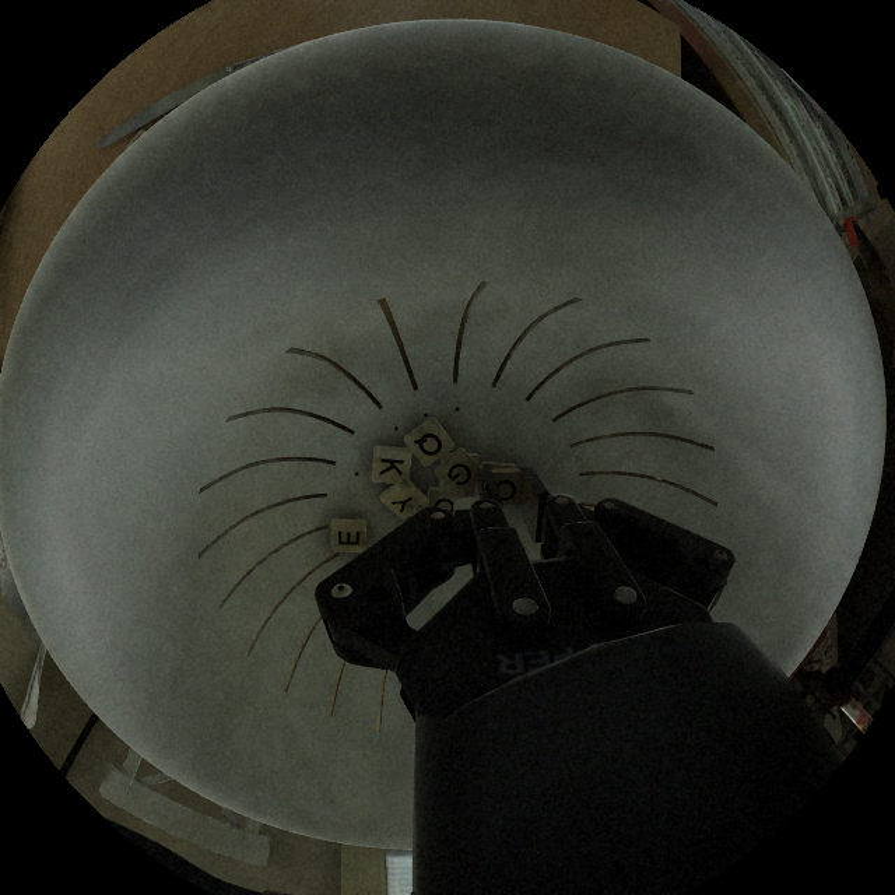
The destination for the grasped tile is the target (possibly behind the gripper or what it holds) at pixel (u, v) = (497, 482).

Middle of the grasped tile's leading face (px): (503, 485)
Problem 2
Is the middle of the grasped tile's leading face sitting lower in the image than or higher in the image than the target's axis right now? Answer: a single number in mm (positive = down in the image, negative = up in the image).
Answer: -0.7
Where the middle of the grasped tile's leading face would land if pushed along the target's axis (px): (500, 480)
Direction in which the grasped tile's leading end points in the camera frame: [-0.02, -0.33, 0.94]
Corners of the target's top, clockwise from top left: (482, 463), (517, 466), (511, 499), (477, 497)
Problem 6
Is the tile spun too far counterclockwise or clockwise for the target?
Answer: Counterclockwise
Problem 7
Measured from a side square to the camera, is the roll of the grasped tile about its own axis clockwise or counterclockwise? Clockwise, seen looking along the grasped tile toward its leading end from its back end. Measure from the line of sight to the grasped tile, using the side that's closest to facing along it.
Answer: Clockwise
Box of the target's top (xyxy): [477, 463, 517, 499]
